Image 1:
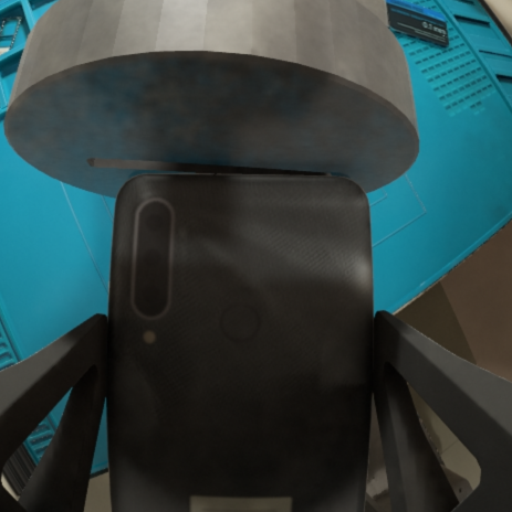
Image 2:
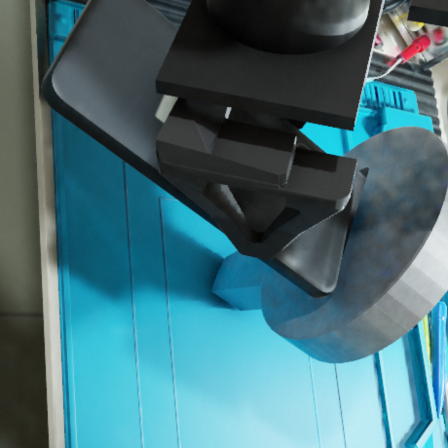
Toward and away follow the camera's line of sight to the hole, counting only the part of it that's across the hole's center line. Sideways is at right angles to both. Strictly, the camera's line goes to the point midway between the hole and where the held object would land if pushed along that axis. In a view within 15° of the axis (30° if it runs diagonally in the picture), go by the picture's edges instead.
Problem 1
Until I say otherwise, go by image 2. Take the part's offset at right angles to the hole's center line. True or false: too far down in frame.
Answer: True

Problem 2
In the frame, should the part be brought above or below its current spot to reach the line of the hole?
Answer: Above

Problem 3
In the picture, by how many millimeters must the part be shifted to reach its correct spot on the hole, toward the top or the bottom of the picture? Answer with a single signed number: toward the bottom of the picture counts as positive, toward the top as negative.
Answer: -5 mm

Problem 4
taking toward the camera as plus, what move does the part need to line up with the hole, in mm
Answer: -9 mm

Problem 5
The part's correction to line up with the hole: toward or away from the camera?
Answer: Away

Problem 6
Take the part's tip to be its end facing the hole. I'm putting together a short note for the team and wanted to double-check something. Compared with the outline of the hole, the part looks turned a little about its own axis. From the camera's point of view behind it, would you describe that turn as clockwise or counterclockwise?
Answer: Counterclockwise

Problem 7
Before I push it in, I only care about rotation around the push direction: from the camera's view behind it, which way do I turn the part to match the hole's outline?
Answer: Clockwise
